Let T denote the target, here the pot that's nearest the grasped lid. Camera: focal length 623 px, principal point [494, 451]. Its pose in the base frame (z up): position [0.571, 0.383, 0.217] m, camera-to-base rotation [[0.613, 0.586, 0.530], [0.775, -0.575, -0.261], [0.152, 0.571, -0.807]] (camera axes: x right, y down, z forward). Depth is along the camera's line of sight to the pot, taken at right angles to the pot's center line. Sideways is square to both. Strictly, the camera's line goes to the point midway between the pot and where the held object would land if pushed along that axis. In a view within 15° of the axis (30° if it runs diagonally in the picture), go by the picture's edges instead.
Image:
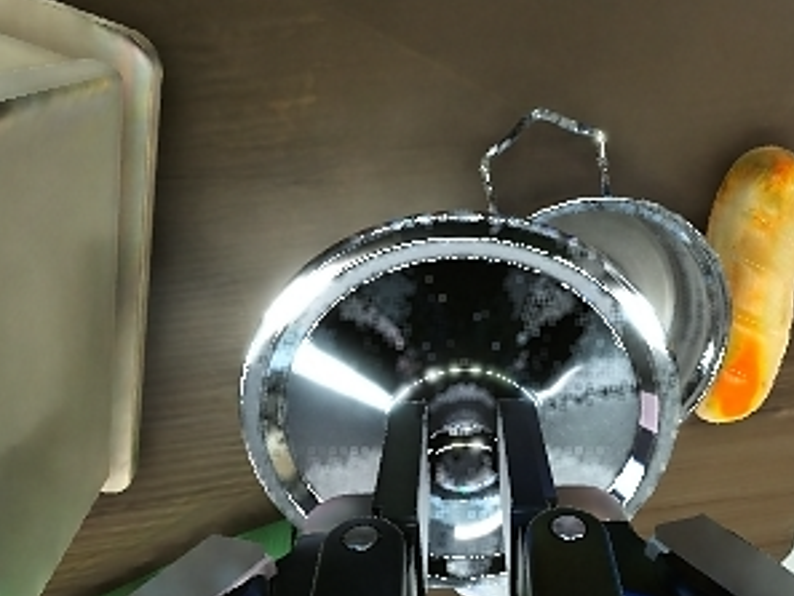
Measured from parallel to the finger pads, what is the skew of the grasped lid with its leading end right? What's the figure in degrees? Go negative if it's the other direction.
-0.5
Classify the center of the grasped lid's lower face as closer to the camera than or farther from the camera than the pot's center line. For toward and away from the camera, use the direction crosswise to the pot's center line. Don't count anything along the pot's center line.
Closer
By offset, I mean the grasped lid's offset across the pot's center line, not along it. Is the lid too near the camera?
Yes
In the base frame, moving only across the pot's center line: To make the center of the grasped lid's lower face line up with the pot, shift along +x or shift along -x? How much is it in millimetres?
+x, 40.2 mm
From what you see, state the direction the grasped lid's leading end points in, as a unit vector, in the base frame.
[0.06, 0.07, -1.00]
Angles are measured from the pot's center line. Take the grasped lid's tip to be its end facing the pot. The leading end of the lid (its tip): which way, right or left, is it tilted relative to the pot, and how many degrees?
Right, 4.9°
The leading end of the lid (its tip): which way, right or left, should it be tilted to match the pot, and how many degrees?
Left, 4.9°
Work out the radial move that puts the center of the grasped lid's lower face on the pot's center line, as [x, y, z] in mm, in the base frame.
[40.2, 28.5, 0.0]
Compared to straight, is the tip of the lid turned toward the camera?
No
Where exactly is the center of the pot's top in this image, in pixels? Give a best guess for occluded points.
[586, 354]
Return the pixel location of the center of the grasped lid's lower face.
[464, 430]
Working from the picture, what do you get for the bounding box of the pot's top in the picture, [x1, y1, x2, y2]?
[437, 194, 732, 474]
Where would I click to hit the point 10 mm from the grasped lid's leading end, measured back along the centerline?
[465, 455]
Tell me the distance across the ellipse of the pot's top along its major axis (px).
310 px
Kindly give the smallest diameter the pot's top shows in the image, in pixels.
260 px
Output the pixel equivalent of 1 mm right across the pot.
3.1
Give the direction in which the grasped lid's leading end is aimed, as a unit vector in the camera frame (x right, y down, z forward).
[-0.06, -0.57, 0.82]
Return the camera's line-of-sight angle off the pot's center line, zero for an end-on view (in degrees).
31.3°
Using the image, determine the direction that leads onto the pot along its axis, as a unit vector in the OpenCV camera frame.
[-0.15, -0.57, 0.81]
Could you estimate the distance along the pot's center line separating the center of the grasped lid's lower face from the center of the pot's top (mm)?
60.6 mm
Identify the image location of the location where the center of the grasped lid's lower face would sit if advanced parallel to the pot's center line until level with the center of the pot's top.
[442, 324]
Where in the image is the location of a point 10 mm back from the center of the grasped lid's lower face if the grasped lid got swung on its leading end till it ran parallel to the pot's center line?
[469, 455]
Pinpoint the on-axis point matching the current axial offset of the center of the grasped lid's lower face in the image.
[651, 460]
